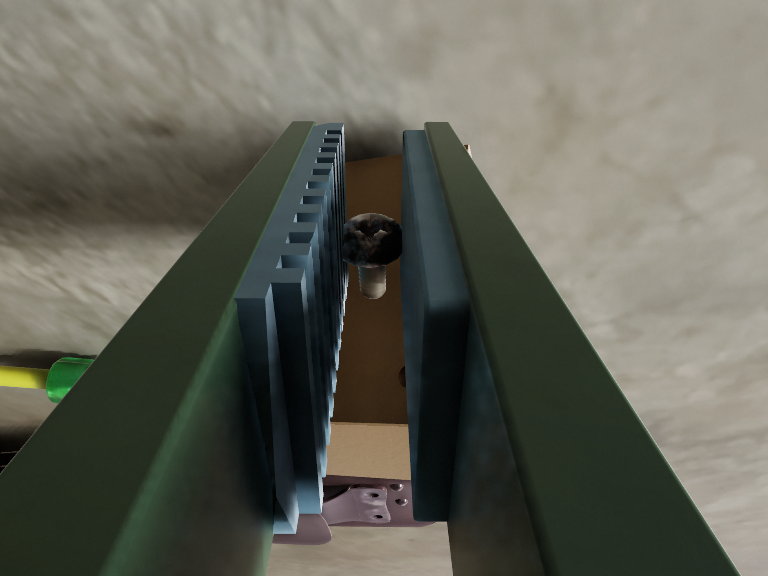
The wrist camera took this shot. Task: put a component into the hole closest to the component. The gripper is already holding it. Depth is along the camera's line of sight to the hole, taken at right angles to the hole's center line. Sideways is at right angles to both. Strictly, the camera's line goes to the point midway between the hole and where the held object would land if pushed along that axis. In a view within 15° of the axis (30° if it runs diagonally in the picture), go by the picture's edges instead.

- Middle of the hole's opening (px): (412, 375)
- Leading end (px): (373, 290)
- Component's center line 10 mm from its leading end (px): (370, 245)
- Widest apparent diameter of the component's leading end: 26 px
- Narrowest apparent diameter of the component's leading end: 20 px
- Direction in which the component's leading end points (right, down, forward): [0.02, 0.66, 0.75]
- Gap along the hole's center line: 24.0 mm
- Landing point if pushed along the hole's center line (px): (411, 368)
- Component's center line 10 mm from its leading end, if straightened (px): (352, 247)
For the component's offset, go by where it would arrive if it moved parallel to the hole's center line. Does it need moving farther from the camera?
No.
